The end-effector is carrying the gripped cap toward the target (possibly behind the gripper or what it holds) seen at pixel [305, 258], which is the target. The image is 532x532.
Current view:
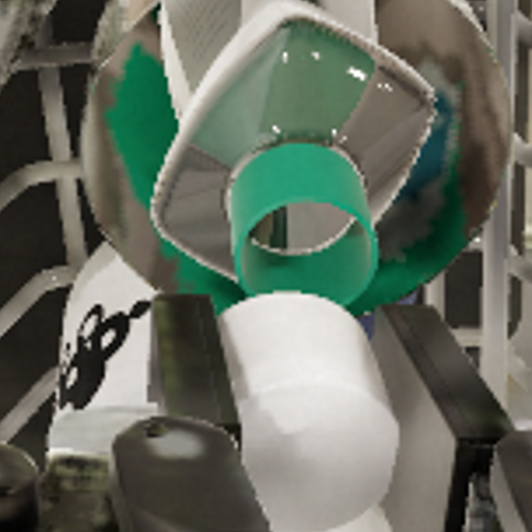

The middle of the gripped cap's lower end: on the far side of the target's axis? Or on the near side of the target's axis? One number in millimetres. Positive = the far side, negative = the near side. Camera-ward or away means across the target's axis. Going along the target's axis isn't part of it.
0

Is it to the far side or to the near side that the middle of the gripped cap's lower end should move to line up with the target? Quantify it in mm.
0 mm

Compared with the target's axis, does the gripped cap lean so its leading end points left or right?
Left

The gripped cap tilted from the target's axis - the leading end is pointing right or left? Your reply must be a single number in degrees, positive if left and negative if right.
5

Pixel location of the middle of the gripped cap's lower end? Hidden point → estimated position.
(279, 370)

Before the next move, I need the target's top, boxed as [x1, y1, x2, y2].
[233, 196, 378, 317]

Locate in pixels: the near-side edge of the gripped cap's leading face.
(268, 293)

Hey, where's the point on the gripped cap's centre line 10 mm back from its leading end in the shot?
(291, 419)

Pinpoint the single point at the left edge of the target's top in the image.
(233, 267)

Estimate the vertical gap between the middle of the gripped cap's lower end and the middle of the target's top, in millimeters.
25

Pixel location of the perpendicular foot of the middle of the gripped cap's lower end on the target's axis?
(322, 362)

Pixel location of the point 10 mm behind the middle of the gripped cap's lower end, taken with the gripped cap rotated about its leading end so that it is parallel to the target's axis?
(284, 421)

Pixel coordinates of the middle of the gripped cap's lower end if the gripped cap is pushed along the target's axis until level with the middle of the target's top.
(267, 266)
